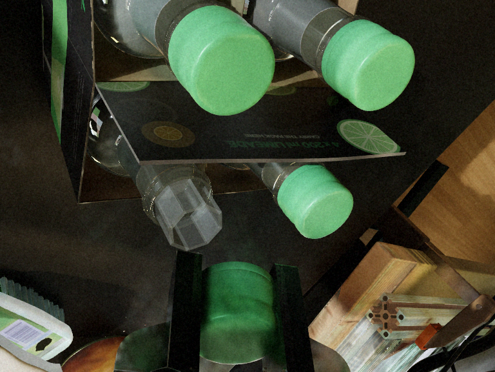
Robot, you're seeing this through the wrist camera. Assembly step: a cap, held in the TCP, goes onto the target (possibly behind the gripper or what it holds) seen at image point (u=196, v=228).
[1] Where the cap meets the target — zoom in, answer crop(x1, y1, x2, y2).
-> crop(120, 152, 340, 372)
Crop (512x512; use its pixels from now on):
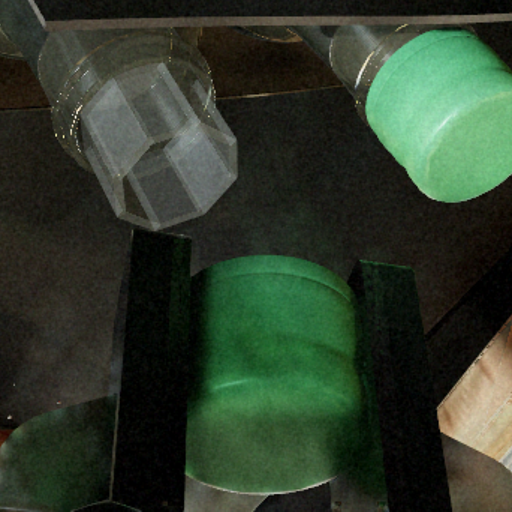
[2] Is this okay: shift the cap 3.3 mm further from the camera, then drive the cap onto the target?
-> No. That move goes the wrong way. Tilt the cap's rear end 23° to the right and 8° further from the camera, pivoting on its leading end. Shift the cap 3.3 mm nearer to the camera. Then slide it straight on.
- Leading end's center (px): [264, 316]
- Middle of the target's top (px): [177, 178]
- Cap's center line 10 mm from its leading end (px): [265, 381]
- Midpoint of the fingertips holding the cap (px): [259, 290]
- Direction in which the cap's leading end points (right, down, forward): [-0.04, -0.65, 0.76]
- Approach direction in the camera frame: [-0.45, -0.59, 0.68]
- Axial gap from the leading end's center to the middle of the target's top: 25.7 mm
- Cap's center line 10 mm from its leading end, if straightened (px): [298, 375]
